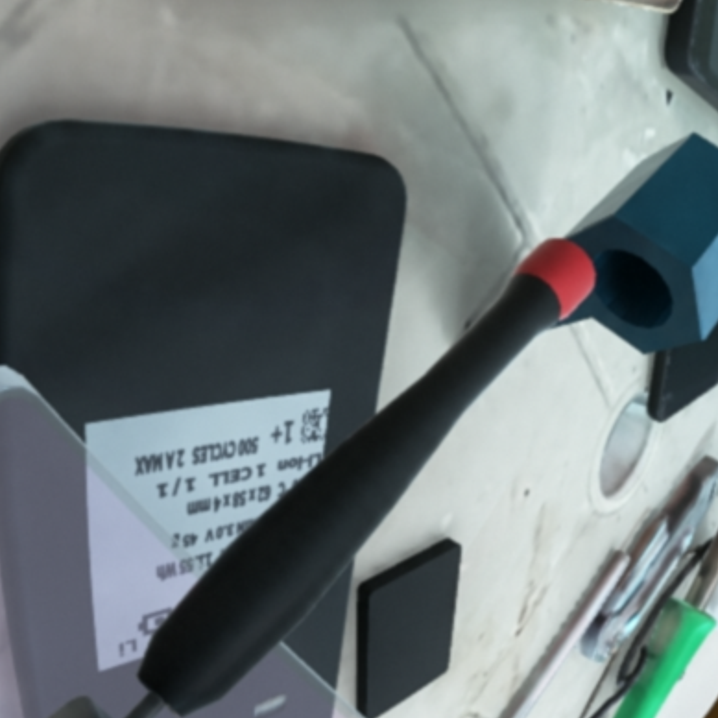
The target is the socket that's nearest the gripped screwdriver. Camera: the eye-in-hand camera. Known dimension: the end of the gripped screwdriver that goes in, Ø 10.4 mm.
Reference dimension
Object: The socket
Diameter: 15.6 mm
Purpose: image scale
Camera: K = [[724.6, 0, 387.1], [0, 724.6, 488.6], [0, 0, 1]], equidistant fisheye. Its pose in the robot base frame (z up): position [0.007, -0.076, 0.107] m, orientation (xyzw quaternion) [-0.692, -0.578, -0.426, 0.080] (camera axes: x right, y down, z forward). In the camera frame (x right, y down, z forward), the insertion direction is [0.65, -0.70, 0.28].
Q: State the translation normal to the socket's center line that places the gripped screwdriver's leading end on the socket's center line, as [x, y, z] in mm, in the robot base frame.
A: [8.7, 4.9, 4.6]

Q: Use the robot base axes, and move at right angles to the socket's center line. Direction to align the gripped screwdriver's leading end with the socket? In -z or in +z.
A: +z

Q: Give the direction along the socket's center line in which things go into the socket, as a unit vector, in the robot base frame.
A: [-0.49, 0.87, 0.00]

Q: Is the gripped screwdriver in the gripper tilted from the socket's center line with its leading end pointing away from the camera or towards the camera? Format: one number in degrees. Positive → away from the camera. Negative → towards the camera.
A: 12

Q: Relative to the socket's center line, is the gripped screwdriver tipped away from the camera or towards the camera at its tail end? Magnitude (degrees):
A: towards, 12°

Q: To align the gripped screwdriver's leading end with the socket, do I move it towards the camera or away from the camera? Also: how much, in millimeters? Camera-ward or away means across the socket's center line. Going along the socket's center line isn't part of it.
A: away, 4.7 mm

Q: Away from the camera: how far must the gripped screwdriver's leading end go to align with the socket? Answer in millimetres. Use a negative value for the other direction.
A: 4.7

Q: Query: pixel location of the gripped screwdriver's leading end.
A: [566, 266]

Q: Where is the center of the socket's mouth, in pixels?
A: [630, 289]

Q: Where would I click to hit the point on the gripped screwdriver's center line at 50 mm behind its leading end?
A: [361, 480]

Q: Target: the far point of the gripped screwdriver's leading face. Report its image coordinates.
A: [549, 286]

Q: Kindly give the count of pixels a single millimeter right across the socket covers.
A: 6.1

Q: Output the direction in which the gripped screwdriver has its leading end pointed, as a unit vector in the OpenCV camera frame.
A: [0.59, -0.65, 0.47]

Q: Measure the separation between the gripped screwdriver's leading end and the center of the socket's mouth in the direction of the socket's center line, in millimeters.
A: 9.4 mm

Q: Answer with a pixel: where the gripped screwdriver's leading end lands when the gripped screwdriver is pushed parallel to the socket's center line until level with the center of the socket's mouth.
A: [597, 233]

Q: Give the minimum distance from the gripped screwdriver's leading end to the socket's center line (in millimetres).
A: 11.0 mm
